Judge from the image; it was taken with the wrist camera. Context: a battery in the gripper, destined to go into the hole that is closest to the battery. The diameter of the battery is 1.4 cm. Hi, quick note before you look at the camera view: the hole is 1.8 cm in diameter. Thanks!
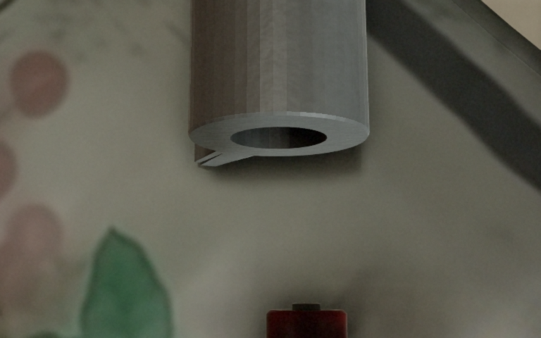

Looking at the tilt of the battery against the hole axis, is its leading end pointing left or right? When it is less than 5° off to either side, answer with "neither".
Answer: neither
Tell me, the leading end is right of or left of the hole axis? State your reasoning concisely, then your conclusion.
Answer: Leading end at (306, 302), hole at (278, 138)
Gap along the axis ≈ 29.9 mm
Pushed straight in, it lands at (304, 136)
Its miss has a component of 25.5 px right
Scale that way ≈ 5.42 px/mm
Offset = 25.5 / 5.42 = 4.7 mm
So: Right
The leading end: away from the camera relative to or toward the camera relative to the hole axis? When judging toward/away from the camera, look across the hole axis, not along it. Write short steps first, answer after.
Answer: Leading end at (306, 302), hole at (278, 138)
Gap along the axis ≈ 29.9 mm
Pushed straight in, it lands at (304, 136)
Its miss has a component of 2.1 px toward the camera
Scale that way ≈ 1.24 px/mm
Offset = 2.1 / 1.24 = 1.7 mm
So: Toward
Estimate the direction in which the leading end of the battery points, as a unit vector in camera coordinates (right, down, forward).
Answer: [0.00, -0.98, 0.18]
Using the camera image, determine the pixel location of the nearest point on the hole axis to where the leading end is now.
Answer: (279, 302)
